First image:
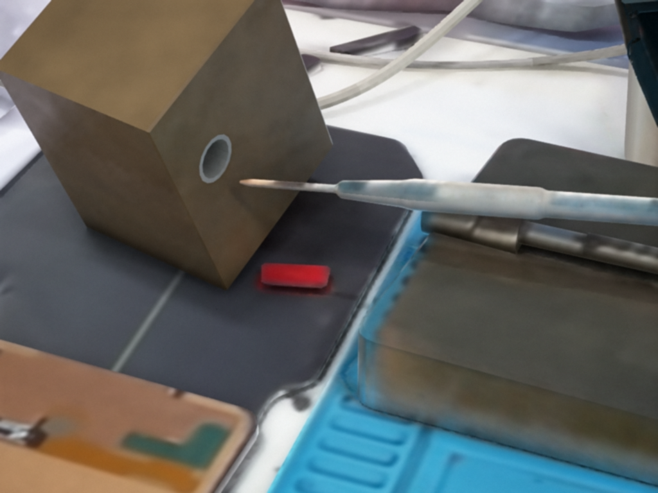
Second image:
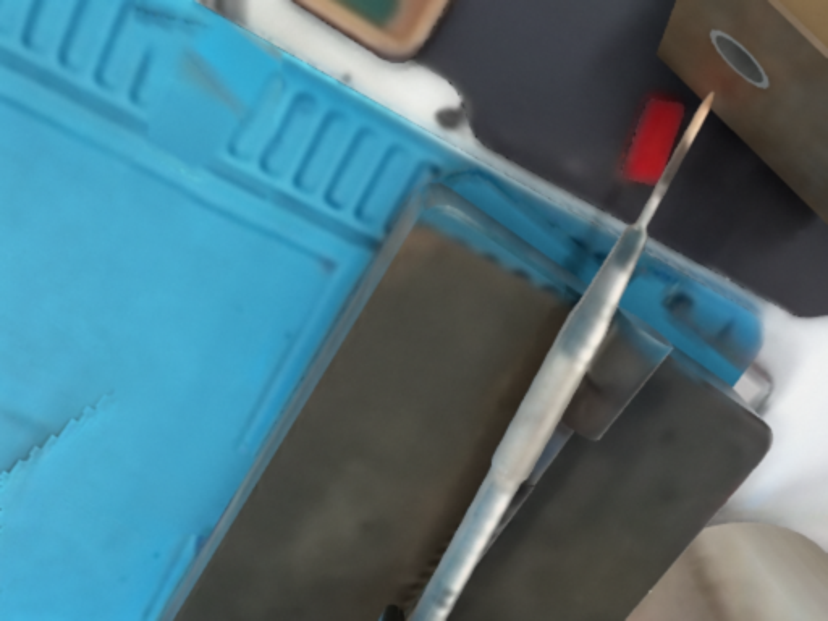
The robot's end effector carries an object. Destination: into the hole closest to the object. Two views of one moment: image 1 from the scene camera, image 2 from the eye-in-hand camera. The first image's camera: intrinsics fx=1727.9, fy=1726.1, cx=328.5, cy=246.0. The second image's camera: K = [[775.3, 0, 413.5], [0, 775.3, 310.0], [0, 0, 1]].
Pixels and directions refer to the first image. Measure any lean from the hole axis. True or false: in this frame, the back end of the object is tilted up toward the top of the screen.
True

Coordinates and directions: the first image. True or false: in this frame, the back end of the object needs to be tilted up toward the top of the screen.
False

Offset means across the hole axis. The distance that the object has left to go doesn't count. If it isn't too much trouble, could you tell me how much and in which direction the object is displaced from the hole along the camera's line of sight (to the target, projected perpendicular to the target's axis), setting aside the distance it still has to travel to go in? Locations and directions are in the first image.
7.2 mm away from the camera

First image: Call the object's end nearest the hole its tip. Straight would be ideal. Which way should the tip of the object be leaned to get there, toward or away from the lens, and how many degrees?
Away from the lens, 9°

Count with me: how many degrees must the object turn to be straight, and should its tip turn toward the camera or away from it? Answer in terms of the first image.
9 degrees, away from the camera.

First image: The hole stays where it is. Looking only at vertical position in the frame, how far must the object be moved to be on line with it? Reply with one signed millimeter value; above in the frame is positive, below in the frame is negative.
+2.8 mm

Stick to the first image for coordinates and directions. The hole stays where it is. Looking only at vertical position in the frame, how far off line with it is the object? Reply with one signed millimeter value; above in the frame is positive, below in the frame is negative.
-2.8 mm

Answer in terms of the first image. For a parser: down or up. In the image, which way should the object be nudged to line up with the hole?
up
